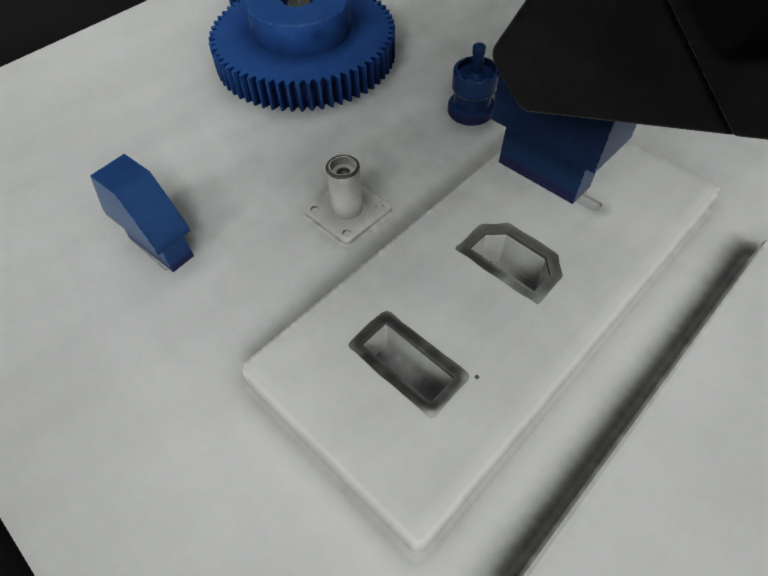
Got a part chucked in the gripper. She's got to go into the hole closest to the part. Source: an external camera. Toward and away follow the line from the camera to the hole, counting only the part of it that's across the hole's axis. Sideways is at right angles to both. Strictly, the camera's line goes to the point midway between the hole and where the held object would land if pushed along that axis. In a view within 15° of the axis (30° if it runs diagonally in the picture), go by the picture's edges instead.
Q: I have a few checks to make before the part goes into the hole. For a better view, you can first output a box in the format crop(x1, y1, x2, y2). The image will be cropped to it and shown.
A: crop(420, 120, 650, 350)
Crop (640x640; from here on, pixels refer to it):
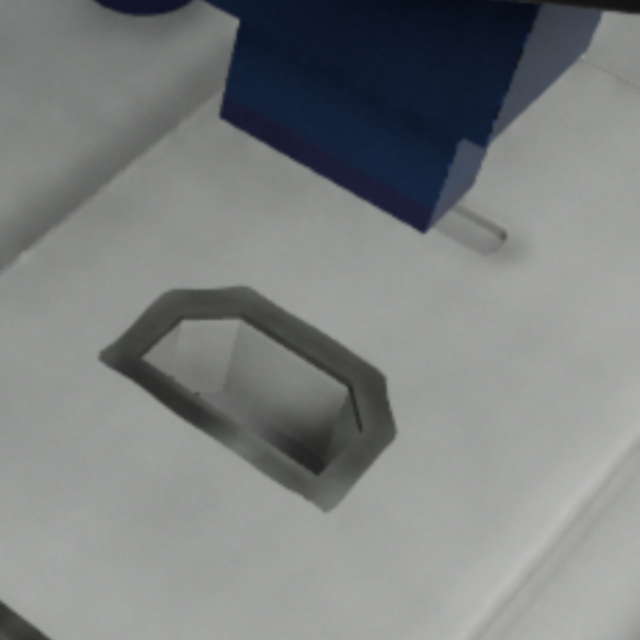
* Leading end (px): (350, 144)
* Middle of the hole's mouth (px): (260, 379)
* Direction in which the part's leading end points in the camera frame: [0.02, 0.57, 0.82]
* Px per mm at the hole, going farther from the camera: 9.2
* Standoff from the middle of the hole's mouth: 27.4 mm
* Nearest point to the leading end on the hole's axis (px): (328, 136)
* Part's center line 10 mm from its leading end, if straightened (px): (385, 27)
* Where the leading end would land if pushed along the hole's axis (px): (279, 387)
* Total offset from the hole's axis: 1.6 mm
